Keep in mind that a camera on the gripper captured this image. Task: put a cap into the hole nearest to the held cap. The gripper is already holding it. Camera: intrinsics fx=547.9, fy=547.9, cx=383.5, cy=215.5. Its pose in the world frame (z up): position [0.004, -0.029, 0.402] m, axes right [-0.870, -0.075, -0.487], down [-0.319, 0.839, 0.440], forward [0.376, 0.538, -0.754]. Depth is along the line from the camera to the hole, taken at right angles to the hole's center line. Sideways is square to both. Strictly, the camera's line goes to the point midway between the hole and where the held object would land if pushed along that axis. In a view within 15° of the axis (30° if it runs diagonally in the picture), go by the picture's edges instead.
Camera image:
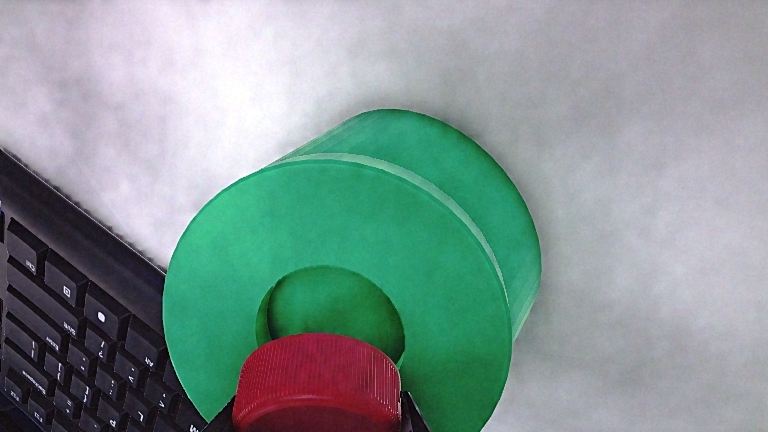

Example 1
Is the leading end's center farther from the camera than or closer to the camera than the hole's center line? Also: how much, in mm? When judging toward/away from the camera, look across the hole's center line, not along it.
farther, 1 mm

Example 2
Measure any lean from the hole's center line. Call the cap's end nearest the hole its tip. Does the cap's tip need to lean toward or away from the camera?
It needs to lean away from the camera.

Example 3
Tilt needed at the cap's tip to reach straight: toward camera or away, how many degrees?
Away, 20°

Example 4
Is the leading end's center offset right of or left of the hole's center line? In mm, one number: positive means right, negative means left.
3

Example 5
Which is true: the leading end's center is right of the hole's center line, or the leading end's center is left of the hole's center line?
right

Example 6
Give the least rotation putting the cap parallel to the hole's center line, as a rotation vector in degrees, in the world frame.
[22, 12, 11]

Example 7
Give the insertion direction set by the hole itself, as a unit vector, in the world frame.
[0.31, 0.30, -0.90]

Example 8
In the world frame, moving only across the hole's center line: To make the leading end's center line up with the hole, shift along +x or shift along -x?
+x

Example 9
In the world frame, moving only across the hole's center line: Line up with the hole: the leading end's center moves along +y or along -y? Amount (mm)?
-y, 2 mm

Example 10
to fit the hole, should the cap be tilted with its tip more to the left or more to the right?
right

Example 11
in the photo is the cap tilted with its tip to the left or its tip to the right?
left
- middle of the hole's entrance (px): (328, 338)
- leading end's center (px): (320, 383)
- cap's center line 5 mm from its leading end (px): (318, 406)
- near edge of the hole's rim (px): (360, 274)
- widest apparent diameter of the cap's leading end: 160 px
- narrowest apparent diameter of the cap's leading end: 92 px
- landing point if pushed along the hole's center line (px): (338, 347)
